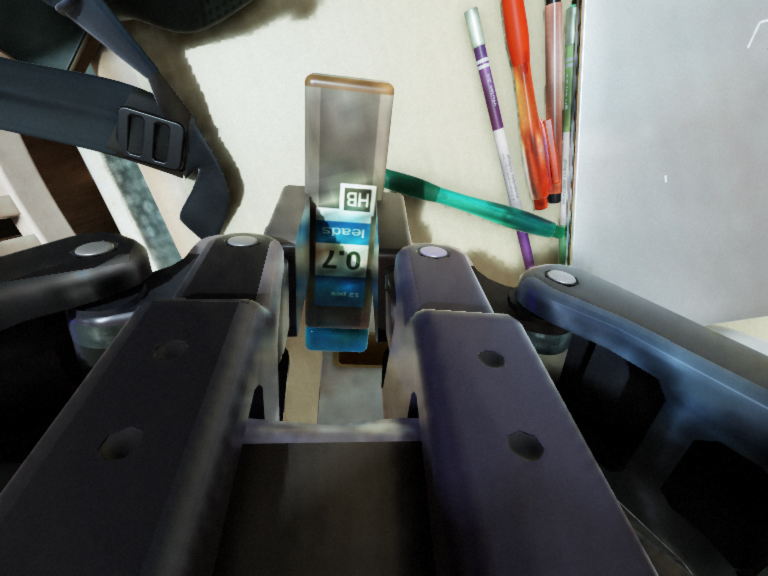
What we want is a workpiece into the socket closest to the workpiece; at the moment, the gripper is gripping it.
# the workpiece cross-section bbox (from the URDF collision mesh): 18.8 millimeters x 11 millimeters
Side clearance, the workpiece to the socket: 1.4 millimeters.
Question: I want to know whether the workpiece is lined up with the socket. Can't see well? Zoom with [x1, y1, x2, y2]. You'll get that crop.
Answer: [140, 110, 540, 510]
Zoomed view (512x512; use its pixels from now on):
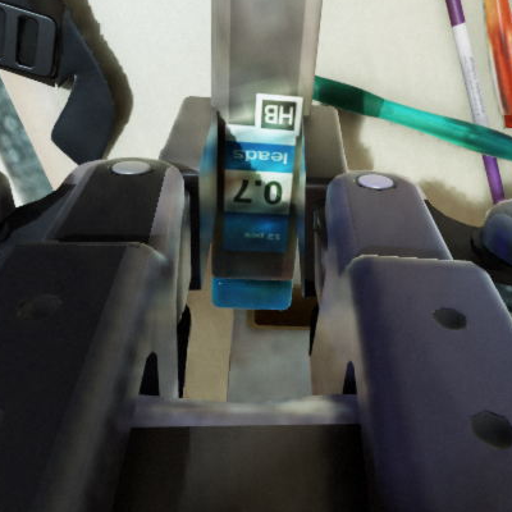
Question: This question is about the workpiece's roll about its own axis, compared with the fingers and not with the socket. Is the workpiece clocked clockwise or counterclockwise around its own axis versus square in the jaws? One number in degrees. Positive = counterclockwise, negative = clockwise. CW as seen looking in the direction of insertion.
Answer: 0.1
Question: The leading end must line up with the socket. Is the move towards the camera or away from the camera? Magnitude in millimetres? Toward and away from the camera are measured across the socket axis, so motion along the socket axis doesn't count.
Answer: Away, 10.6 mm
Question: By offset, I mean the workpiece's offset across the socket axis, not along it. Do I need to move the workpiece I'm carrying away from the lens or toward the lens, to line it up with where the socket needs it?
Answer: I need to move it away from the lens.
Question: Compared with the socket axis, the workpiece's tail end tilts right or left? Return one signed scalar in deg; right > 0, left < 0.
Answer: -1.3
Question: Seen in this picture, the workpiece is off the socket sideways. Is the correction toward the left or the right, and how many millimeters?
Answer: Toward the right, 11.1 mm
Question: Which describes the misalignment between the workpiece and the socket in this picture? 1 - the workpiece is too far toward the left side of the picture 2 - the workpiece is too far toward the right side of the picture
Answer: 1
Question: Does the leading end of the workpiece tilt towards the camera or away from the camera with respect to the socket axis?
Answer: Towards
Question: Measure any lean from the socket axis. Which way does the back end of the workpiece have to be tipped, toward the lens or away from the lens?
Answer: Toward the lens
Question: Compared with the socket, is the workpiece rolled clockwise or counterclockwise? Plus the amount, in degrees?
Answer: Clockwise, 0.1°
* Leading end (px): [251, 297]
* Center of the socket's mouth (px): [293, 306]
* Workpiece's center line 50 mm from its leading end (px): [262, 96]
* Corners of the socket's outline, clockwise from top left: [255, 286], [328, 289], [332, 327], [254, 325]
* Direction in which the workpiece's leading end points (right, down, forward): [-0.10, 0.85, 0.51]
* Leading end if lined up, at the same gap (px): [298, 270]
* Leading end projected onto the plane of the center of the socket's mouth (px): [249, 333]
